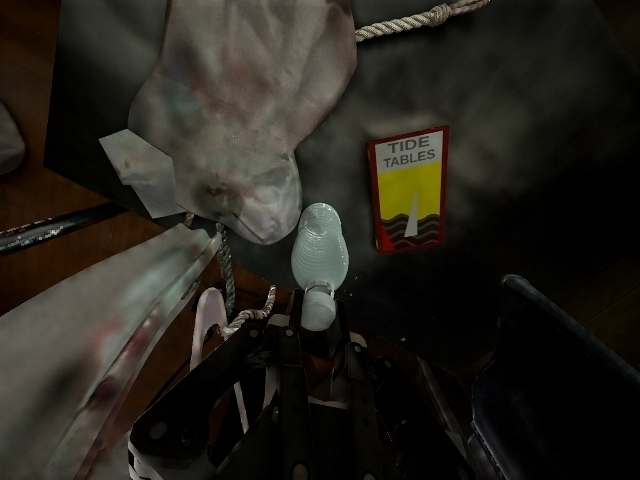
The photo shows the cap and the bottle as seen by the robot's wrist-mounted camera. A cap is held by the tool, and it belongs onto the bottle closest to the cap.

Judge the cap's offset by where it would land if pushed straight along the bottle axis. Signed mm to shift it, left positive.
-2.9 mm
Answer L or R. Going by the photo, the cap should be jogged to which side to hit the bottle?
R
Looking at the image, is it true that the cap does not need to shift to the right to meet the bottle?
No
